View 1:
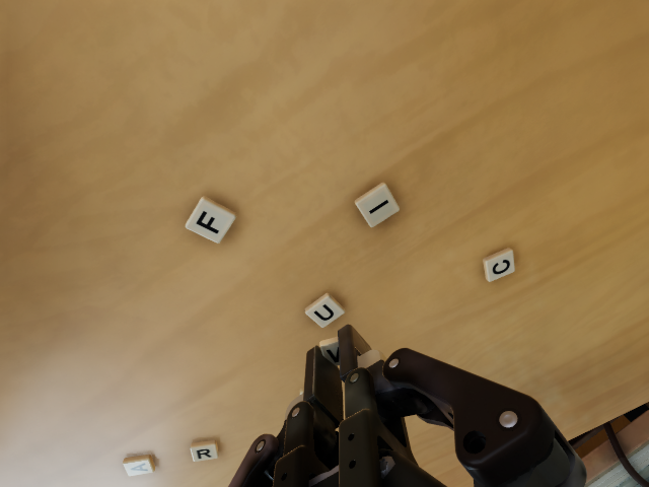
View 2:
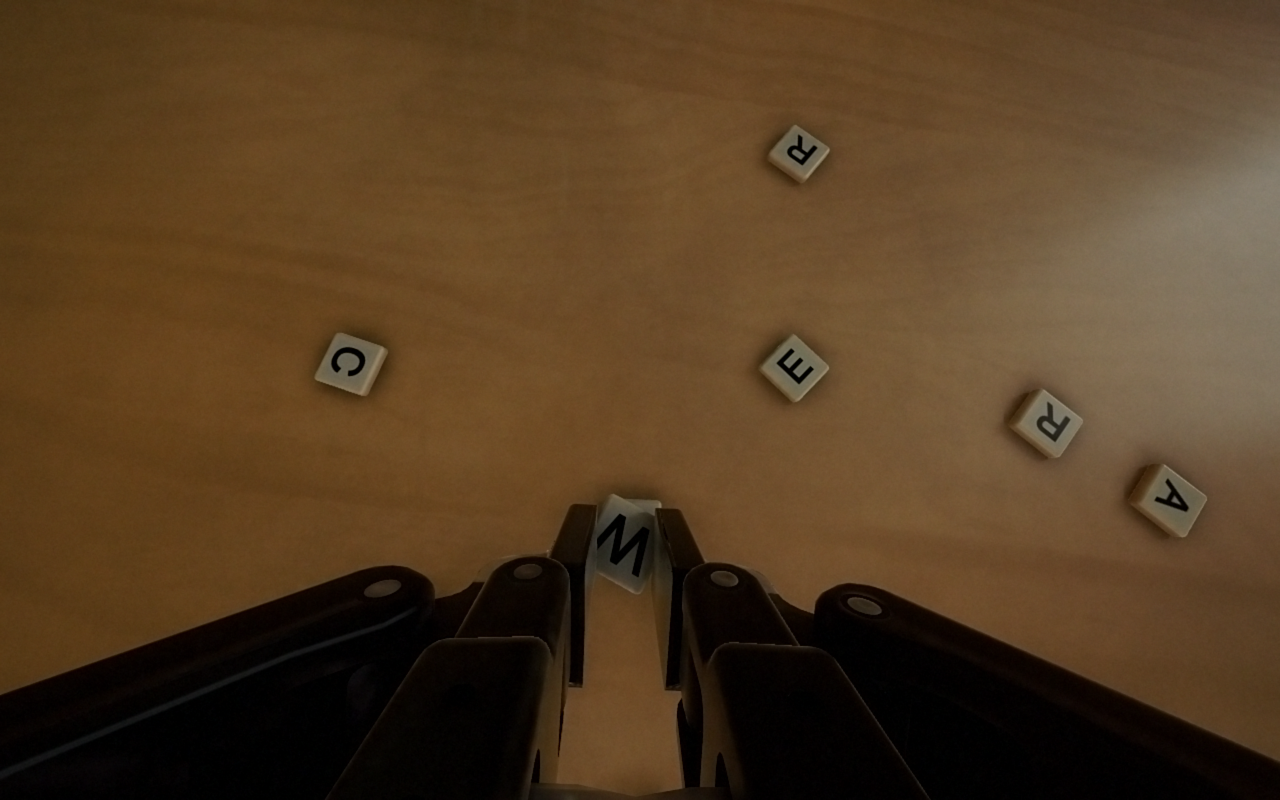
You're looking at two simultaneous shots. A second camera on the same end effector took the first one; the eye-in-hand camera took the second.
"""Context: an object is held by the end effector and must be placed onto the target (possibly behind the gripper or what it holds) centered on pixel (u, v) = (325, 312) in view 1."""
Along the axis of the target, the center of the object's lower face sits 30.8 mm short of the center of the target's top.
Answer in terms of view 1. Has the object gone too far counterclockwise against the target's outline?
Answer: No
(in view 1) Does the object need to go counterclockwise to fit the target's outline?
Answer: Yes
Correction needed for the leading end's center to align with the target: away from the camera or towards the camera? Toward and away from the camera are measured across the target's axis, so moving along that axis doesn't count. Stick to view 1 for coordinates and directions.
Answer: away
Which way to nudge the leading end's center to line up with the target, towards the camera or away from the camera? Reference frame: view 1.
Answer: away
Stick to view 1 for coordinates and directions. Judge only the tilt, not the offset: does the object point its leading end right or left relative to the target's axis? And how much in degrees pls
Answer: right, 1°
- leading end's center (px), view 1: (338, 347)
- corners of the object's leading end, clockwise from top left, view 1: (318, 340), (353, 331), (358, 354), (325, 363)
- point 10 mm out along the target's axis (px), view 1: (328, 324)
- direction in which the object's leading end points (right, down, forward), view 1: [-0.17, -0.51, 0.84]
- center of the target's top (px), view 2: (632, 528)
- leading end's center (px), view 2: (624, 541)
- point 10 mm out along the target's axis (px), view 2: (633, 531)
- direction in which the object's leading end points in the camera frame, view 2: [-0.05, 0.21, 0.98]
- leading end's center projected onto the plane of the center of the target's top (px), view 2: (625, 529)
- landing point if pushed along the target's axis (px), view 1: (328, 310)
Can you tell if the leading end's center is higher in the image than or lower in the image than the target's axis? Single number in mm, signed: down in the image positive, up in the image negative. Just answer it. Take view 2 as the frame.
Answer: +0.4
